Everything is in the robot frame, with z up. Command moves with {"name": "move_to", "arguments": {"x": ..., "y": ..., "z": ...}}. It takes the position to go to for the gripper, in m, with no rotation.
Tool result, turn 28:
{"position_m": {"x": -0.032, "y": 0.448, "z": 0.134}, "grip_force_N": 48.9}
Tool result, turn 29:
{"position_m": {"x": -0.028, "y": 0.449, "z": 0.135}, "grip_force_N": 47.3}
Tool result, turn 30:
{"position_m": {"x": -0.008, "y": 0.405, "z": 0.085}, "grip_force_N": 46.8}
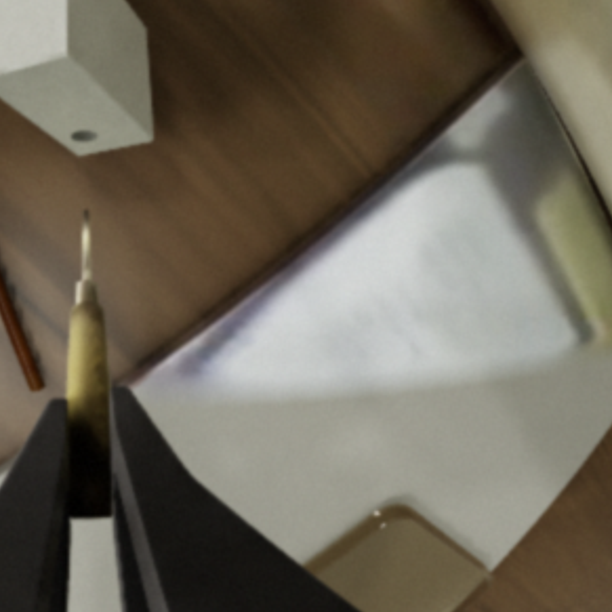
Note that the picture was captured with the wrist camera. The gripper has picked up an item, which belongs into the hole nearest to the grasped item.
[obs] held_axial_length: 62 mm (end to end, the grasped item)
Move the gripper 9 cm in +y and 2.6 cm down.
{"name": "move_to", "arguments": {"x": -0.008, "y": 0.495, "z": 0.059}}
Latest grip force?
46.8 N
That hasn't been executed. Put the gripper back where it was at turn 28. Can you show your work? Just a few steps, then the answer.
Now at {"x": -0.008, "y": 0.405, "z": 0.085}
Move by {"x": -0.024, "y": 0.043, "z": 0.049}
x: -0.008 - 0.024 = -0.032
y: 0.405 + 0.043 = 0.448
z: 0.085 + 0.049 = 0.134
So: {"name": "move_to", "arguments": {"x": -0.032, "y": 0.448, "z": 0.134}}
